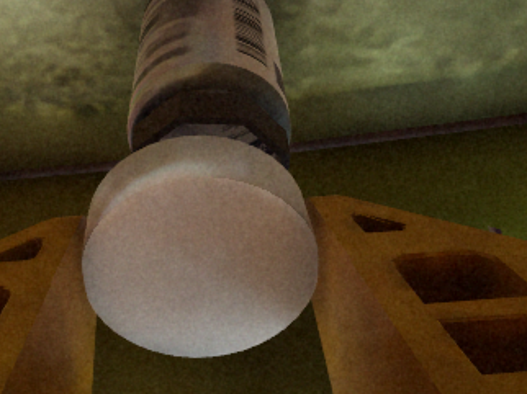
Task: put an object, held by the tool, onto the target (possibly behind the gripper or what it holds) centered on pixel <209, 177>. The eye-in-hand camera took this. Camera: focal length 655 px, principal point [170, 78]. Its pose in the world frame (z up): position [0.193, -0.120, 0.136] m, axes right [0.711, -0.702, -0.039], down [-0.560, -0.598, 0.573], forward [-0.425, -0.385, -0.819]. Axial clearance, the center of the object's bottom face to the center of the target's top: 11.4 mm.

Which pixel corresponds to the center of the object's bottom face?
[196, 226]
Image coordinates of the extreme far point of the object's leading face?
[198, 305]
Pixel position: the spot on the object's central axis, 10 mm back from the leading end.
[200, 273]
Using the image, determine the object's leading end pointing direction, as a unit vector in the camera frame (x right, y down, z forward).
[-0.01, -0.46, 0.89]
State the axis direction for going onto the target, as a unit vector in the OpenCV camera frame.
[0.04, -0.57, 0.82]
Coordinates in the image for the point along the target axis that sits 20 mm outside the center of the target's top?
[210, 276]
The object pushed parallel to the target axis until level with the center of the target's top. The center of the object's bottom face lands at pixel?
[197, 174]
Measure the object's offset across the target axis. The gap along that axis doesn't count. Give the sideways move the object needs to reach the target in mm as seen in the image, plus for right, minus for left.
+2.0 mm
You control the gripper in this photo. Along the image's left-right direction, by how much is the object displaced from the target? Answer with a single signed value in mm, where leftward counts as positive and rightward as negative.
+2.0 mm
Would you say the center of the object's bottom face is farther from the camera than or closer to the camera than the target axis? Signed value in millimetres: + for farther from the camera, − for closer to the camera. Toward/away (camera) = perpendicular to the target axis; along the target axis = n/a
-0.8
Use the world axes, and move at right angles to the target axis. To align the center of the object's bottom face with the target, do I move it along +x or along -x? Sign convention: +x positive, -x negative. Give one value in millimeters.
+0.9
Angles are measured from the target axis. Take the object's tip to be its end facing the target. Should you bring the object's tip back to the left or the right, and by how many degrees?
The right, 3°
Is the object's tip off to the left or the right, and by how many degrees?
The left, 3°
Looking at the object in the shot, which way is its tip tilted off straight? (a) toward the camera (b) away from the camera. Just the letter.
b
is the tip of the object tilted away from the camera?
yes
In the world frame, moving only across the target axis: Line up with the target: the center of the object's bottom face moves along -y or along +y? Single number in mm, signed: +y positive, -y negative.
-1.9
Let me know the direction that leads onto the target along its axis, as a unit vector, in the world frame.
[0.00, 0.00, -1.00]
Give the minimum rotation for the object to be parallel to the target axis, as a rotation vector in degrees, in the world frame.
[4, -8, 0]
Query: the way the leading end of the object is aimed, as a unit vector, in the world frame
[-0.13, -0.06, -0.99]
